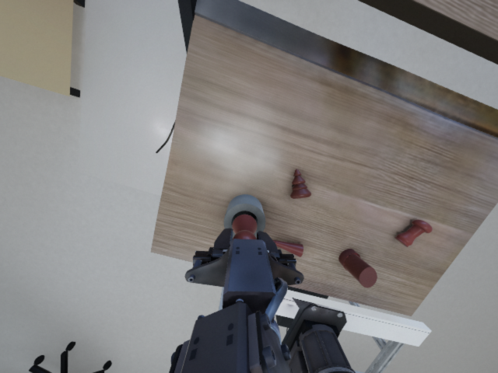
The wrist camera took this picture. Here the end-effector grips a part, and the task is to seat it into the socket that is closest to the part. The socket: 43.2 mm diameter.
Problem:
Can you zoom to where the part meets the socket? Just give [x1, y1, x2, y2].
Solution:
[190, 190, 290, 290]
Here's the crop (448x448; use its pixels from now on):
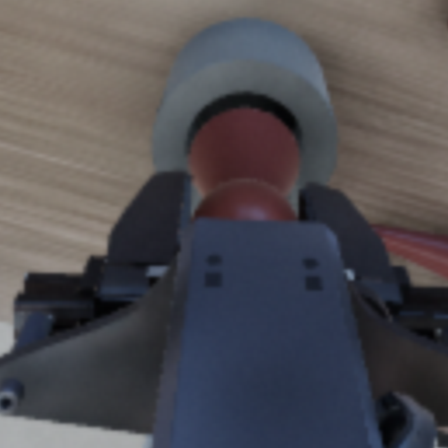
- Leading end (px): x=244, y=158
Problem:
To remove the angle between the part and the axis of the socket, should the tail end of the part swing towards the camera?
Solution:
No
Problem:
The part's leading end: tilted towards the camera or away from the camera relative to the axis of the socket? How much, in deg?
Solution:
Away, 5 degrees
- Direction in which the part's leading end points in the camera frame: [-0.02, -0.16, 0.99]
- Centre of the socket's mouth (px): x=244, y=147
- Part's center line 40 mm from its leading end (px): x=243, y=216
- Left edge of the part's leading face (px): x=190, y=158
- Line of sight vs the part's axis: 24 degrees
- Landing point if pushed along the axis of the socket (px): x=244, y=147
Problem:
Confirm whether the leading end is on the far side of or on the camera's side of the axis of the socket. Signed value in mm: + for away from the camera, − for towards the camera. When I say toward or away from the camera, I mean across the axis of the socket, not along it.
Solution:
0
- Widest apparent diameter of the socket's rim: 119 px
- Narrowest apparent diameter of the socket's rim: 108 px
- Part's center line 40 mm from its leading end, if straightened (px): x=243, y=226
